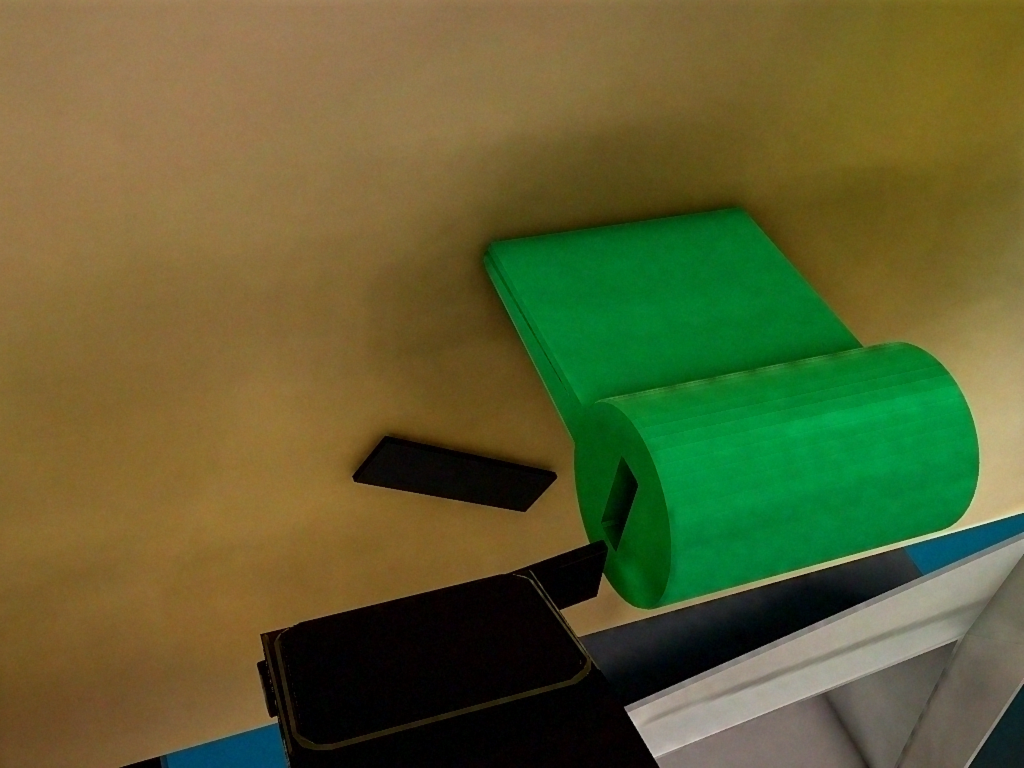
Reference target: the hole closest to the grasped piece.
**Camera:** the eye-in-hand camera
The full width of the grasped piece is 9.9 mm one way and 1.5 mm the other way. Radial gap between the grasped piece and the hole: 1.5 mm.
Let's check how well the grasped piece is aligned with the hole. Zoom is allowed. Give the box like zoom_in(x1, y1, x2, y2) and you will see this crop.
zoom_in(450, 400, 770, 720)
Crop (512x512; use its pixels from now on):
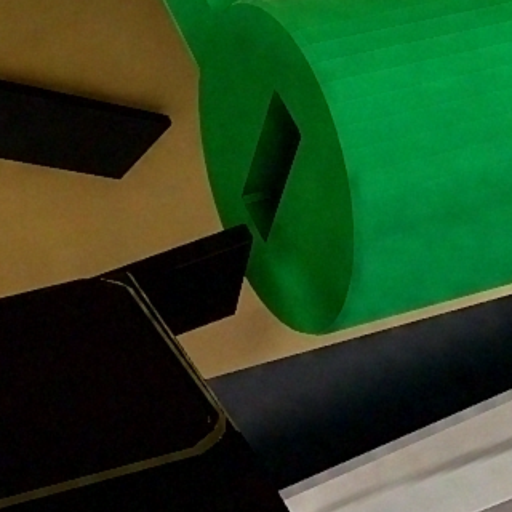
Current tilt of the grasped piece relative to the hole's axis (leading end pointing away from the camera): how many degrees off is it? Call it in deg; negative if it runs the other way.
-2.6
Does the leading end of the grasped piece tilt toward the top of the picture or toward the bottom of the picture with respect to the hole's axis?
up
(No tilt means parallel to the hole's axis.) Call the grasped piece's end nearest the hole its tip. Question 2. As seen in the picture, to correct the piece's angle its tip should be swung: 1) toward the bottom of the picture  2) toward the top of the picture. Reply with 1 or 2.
1
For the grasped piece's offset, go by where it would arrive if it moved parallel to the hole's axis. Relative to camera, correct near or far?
Far
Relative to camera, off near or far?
Near
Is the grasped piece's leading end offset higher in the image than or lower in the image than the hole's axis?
lower
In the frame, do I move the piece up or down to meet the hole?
up
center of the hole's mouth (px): (270, 167)
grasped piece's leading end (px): (240, 269)
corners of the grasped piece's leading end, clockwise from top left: (244, 221), (254, 239), (236, 314), (226, 297)
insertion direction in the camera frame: [0.92, -0.17, 0.34]
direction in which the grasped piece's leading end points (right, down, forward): [0.91, -0.27, 0.31]
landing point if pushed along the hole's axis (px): (310, 251)
